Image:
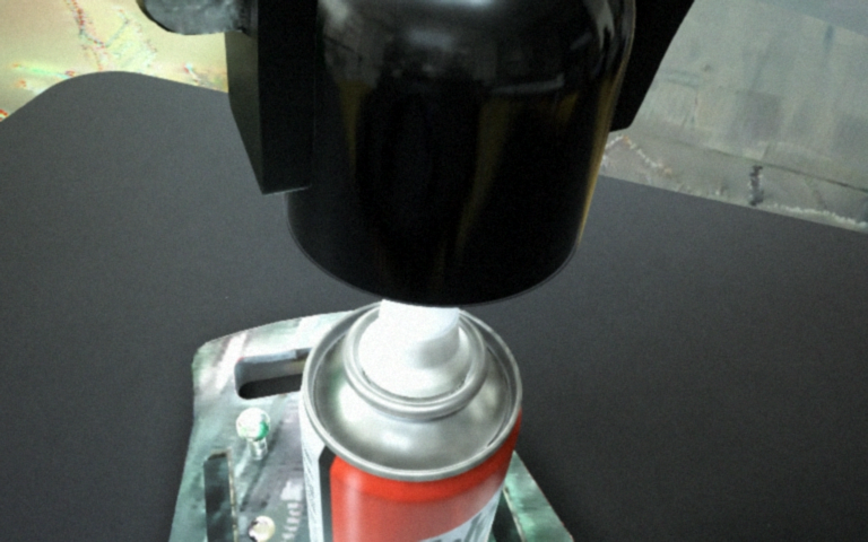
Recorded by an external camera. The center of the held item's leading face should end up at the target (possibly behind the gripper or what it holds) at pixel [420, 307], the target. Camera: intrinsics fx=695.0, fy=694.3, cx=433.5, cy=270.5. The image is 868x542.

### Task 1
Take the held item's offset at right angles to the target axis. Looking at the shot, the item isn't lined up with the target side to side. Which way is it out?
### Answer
Right

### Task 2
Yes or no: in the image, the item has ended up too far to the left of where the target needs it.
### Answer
No

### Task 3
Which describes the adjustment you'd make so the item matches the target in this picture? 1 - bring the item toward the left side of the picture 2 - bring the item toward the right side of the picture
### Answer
1

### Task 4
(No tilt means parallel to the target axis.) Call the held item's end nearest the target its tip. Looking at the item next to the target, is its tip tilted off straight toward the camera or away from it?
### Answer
Its tip is tilted off toward the camera.

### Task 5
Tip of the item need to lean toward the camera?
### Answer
No
